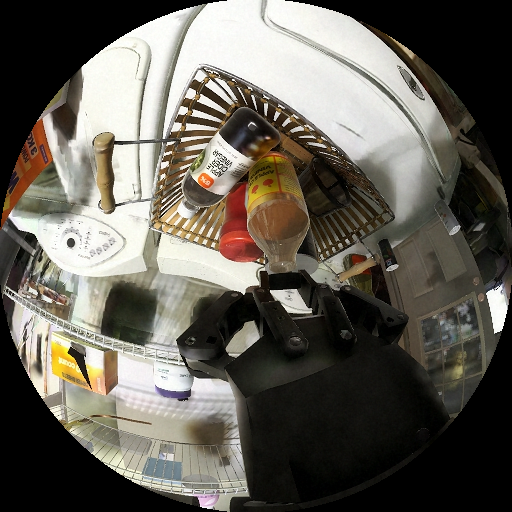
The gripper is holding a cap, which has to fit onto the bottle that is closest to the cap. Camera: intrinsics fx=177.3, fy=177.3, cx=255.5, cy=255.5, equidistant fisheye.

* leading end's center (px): x=284, y=274
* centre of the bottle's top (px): x=282, y=267
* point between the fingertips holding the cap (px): x=282, y=278
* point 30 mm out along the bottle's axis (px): x=284, y=297
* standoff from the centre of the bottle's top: 0.0084 m
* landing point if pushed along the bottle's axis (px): x=283, y=265
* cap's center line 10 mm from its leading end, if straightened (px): x=284, y=284
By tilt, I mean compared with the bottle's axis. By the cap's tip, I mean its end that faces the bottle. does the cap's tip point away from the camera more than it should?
no
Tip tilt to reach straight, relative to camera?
19° away from the camera.
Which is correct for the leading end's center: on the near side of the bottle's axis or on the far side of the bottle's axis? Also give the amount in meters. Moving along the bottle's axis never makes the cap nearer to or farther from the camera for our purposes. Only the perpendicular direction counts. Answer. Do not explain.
near side, 0.0030 m
